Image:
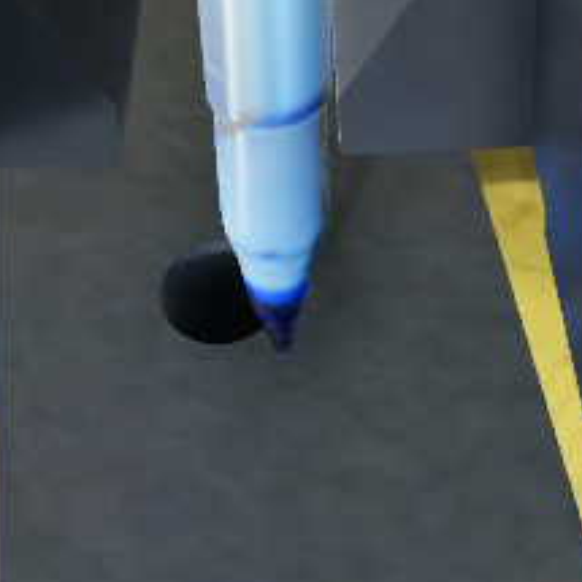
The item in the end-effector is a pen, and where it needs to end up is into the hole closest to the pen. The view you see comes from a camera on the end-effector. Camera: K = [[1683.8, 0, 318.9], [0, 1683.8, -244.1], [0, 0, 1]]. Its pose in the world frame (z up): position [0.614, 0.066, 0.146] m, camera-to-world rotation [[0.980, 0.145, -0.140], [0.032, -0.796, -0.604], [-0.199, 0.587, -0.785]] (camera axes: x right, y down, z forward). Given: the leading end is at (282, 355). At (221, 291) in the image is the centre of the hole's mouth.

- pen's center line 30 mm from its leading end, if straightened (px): (269, 123)

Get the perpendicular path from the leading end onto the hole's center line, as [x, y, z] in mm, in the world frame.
[-7.3, -0.4, -6.6]
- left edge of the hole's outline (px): (159, 296)

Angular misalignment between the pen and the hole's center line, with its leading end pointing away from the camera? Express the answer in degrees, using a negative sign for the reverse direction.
-11

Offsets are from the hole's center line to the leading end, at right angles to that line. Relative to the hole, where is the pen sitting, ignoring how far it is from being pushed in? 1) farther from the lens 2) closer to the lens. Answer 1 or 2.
2

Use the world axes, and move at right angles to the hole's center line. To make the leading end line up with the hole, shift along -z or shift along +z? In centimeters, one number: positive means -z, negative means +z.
0.66
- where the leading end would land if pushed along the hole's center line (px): (283, 367)
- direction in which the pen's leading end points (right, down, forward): [0.03, 0.90, 0.43]
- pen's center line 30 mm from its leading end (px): (268, 72)
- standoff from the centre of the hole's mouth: 0.17 cm

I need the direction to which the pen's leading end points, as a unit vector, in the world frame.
[0.10, -0.98, 0.19]
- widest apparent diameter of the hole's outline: 122 px
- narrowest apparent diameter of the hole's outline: 102 px
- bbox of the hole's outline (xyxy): [159, 240, 281, 344]

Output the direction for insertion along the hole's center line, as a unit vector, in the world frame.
[0.05, -1.00, 0.00]
